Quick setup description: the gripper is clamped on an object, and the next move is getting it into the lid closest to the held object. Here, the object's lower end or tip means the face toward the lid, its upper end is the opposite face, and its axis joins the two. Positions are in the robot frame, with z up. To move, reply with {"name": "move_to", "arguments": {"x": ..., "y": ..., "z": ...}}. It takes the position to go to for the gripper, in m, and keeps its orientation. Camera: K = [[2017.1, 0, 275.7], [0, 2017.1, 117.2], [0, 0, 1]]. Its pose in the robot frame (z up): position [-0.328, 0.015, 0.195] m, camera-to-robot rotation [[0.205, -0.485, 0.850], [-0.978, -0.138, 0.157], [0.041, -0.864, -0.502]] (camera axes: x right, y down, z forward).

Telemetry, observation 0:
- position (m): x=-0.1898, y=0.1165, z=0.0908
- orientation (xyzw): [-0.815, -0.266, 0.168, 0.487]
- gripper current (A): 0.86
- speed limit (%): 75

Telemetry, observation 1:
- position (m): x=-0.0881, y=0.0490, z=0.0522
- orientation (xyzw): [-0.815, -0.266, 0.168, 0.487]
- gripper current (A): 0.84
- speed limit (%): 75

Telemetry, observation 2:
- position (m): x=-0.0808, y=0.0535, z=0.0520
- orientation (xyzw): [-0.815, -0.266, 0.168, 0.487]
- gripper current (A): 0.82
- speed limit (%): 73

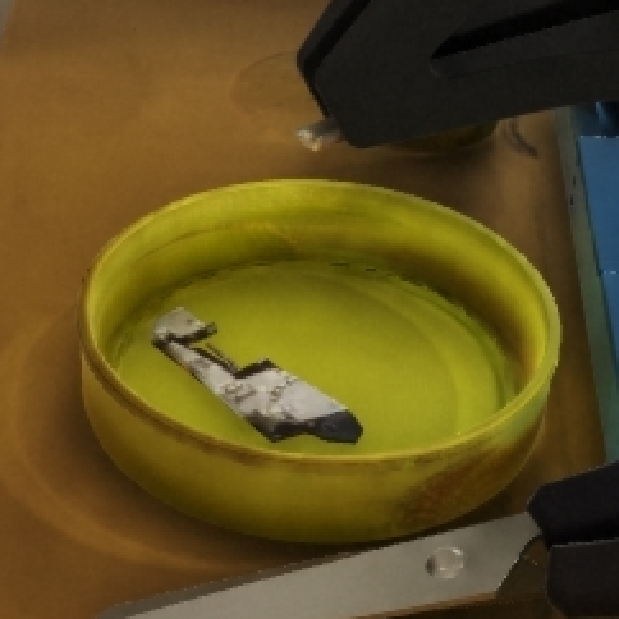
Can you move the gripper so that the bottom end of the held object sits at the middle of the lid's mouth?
{"name": "move_to", "arguments": {"x": -0.0794, "y": 0.0532, "z": 0.0219}}

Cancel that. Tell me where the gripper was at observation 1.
x=-0.0881, y=0.0490, z=0.0522

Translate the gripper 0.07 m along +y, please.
{"name": "move_to", "arguments": {"x": -0.0808, "y": 0.1235, "z": 0.0520}}
